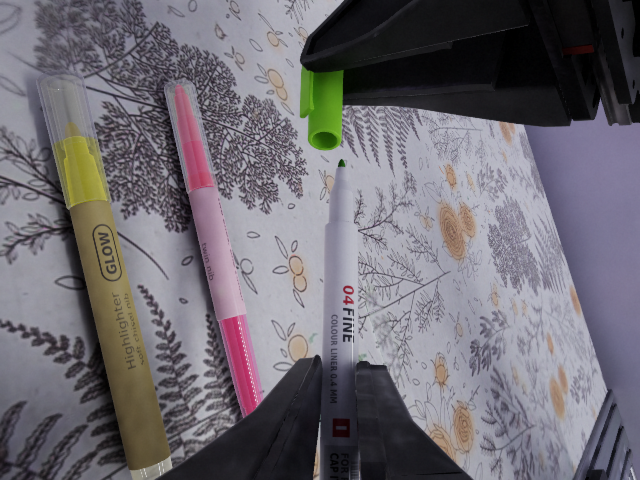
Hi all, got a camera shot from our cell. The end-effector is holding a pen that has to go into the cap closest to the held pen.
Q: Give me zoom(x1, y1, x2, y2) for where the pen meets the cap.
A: zoom(280, 100, 410, 230)
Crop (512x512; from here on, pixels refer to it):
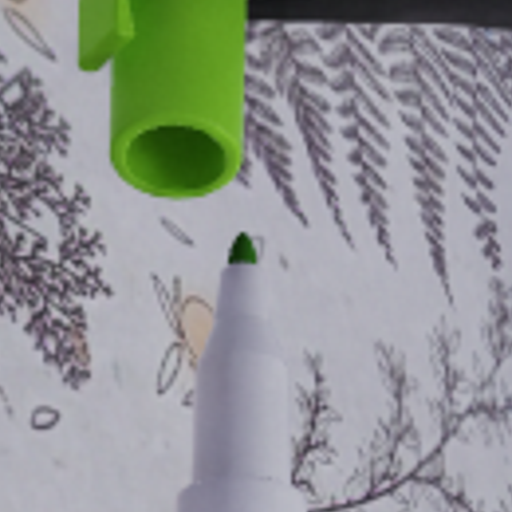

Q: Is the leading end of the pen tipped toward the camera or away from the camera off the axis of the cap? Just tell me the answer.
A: Toward

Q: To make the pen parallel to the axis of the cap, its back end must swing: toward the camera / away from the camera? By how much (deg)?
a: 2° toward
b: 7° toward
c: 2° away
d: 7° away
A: b

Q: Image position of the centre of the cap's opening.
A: (175, 158)

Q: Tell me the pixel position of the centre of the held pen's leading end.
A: (242, 233)

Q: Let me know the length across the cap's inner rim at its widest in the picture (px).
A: 100 px

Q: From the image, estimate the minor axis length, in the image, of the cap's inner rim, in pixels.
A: 63 px

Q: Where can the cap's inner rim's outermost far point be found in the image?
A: (175, 189)

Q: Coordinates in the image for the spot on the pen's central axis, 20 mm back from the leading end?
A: (241, 458)

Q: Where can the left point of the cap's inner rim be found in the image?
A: (124, 157)

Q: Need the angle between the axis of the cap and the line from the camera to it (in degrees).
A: 52°

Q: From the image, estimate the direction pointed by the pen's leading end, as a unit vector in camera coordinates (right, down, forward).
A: [0.02, -0.93, 0.35]

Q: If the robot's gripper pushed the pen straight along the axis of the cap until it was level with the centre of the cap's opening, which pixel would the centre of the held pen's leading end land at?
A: (244, 161)
